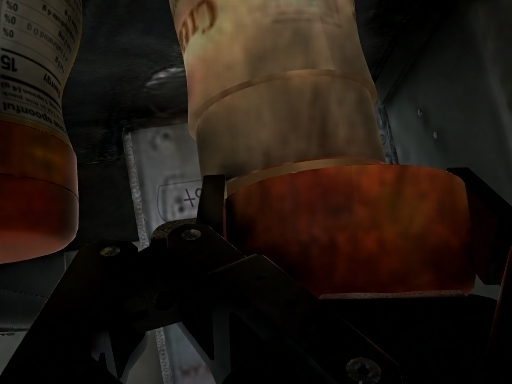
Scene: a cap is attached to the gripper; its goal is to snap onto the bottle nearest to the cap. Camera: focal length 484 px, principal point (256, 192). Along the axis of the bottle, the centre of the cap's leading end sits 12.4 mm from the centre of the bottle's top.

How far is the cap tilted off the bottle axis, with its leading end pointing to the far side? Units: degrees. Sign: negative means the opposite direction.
1
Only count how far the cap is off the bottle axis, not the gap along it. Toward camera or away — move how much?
22 mm away from the camera.
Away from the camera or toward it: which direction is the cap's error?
Toward the camera.
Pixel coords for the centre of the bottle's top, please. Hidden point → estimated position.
(295, 189)
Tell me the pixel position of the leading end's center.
(339, 201)
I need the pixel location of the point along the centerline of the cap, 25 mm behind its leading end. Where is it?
(345, 279)
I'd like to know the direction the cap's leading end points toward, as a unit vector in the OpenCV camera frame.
[-0.04, -0.96, 0.27]
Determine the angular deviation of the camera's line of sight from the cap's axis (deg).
76°
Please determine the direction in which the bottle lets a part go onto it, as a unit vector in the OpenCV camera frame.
[-0.15, -0.95, 0.26]
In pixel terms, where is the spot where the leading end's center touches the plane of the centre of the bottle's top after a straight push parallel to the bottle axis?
(331, 165)
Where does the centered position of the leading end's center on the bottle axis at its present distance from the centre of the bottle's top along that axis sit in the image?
(300, 221)
